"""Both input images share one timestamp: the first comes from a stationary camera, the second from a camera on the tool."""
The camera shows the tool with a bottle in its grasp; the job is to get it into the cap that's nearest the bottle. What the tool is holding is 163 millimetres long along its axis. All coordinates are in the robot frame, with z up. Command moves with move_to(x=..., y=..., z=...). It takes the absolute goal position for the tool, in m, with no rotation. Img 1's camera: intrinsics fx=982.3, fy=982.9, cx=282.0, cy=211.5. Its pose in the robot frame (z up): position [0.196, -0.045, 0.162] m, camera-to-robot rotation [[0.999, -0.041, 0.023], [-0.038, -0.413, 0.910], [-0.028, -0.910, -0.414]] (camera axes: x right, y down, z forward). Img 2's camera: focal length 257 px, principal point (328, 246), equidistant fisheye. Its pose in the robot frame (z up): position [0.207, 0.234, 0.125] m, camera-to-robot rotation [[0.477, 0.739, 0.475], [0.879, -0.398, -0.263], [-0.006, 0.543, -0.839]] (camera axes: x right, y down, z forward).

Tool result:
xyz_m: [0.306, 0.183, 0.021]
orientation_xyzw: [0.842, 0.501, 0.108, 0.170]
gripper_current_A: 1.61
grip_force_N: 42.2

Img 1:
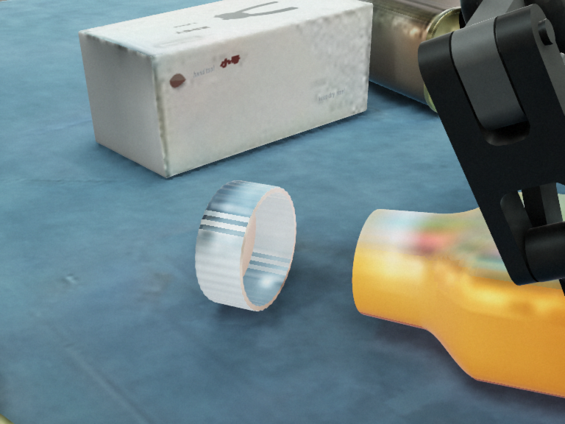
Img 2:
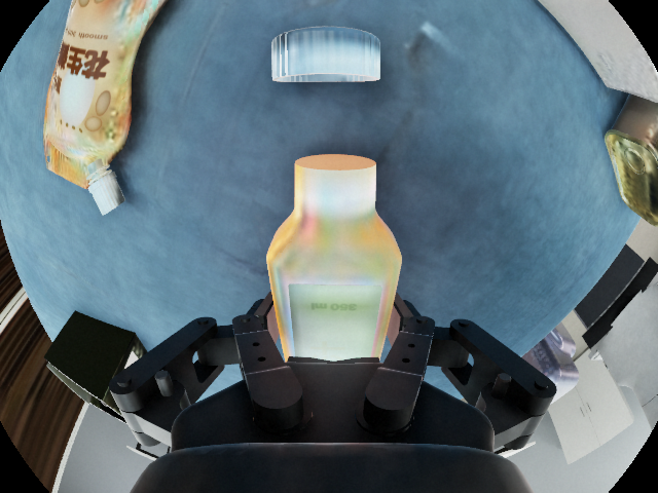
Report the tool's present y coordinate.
0.183 m
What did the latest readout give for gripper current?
1.61 A
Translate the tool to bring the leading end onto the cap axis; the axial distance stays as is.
move_to(x=0.304, y=0.180, z=0.021)
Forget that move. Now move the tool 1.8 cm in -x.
move_to(x=0.288, y=0.183, z=0.021)
